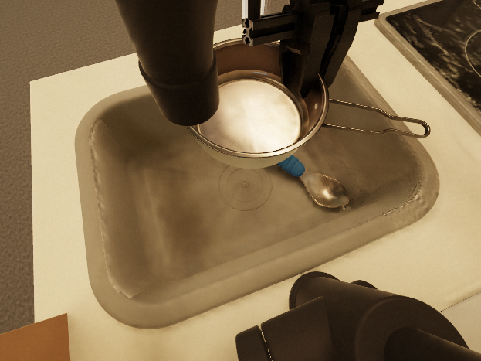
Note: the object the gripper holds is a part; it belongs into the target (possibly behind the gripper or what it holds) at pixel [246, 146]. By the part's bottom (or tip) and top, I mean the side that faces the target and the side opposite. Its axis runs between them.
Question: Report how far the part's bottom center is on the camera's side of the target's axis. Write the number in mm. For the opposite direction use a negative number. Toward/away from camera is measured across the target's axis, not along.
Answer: -23.9
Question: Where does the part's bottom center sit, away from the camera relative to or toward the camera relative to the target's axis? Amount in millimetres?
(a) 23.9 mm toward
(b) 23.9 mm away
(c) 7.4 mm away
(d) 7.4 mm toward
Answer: b
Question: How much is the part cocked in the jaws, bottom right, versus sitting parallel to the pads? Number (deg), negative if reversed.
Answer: 8
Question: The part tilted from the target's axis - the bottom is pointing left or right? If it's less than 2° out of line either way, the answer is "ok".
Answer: ok
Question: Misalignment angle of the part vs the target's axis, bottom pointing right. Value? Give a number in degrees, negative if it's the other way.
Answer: -1
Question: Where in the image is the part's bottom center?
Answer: x=248, y=119
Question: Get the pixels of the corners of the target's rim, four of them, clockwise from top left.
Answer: x=80, y=110, x=324, y=37, x=447, y=190, x=112, y=334
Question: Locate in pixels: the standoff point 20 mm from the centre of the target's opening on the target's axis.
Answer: x=247, y=130
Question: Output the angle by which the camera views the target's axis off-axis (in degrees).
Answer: 31°
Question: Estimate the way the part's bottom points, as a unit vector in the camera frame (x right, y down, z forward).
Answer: [-0.01, 0.34, 0.94]
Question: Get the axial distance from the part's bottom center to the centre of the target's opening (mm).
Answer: 1.3 mm
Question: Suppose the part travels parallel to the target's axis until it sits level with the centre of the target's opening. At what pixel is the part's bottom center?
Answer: x=248, y=120
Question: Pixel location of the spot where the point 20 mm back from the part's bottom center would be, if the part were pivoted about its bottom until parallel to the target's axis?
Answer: x=250, y=99
